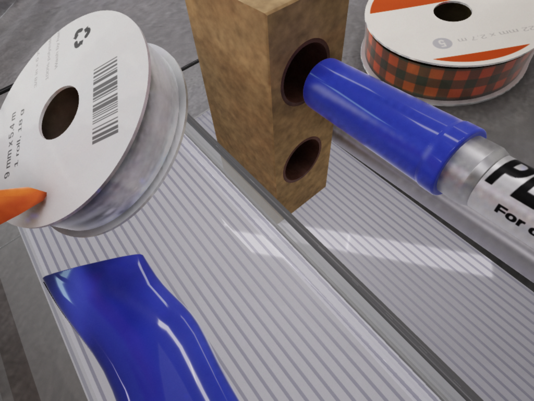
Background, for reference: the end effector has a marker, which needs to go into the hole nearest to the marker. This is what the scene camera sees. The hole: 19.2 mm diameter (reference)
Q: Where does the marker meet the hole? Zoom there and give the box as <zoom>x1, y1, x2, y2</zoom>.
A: <zoom>220, 0, 490, 270</zoom>
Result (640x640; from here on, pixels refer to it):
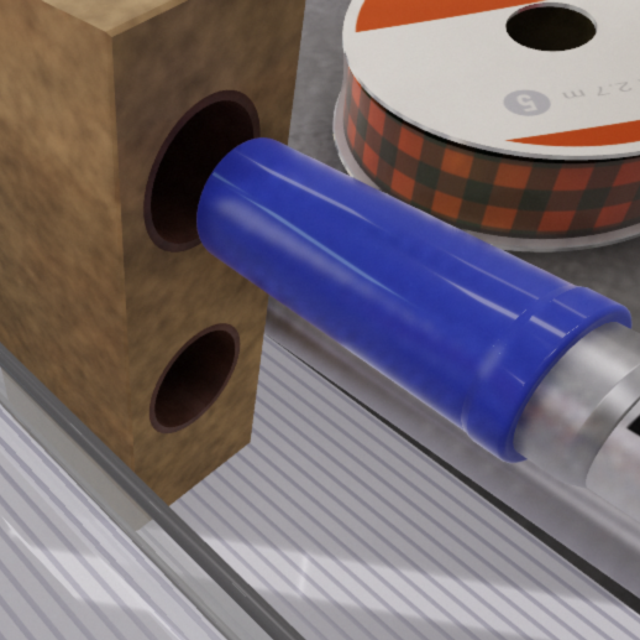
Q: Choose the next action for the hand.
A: Swing the marker's rear end 9 degrees away from the camera, pivoting on its leading end. Then guide it straight in.
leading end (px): [242, 198]
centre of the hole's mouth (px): [203, 175]
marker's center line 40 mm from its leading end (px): [503, 352]
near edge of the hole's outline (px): [164, 153]
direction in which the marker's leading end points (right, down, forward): [-0.55, -0.58, 0.60]
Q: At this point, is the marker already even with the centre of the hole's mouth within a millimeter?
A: no
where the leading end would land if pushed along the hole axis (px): [202, 175]
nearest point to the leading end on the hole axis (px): [243, 198]
